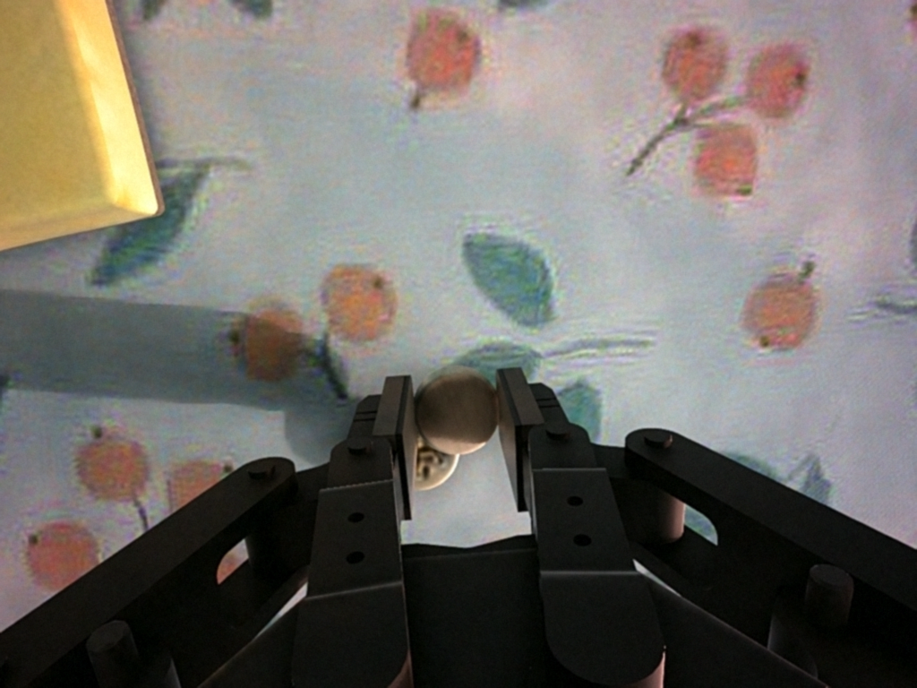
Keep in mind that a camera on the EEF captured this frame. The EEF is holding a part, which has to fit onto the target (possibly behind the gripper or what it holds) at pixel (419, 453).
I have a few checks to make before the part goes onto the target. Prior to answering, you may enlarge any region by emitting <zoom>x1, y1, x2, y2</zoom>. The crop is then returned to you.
<zoom>270, 230, 580, 540</zoom>
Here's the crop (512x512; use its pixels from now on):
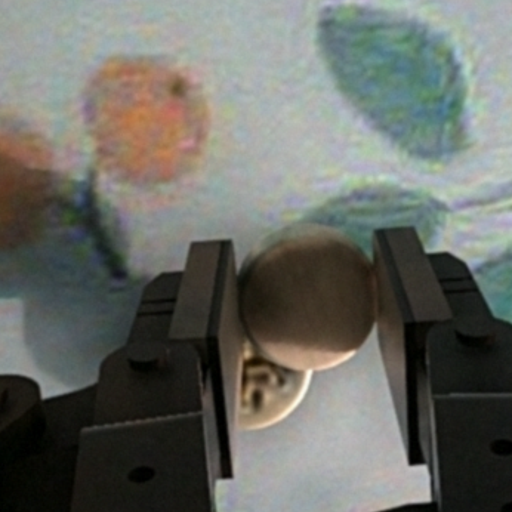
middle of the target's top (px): (245, 368)
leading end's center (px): (306, 287)
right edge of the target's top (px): (311, 355)
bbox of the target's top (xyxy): [180, 303, 311, 431]
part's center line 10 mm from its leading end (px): (307, 304)
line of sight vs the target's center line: 17°
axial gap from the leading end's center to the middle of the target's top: 2.7 mm
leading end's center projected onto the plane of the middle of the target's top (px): (305, 284)

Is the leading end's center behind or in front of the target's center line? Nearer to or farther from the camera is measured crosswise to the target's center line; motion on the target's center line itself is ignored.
in front

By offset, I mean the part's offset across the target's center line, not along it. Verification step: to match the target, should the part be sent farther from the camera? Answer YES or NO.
YES

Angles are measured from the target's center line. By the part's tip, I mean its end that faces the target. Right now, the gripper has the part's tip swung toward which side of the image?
Right
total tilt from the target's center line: 5°
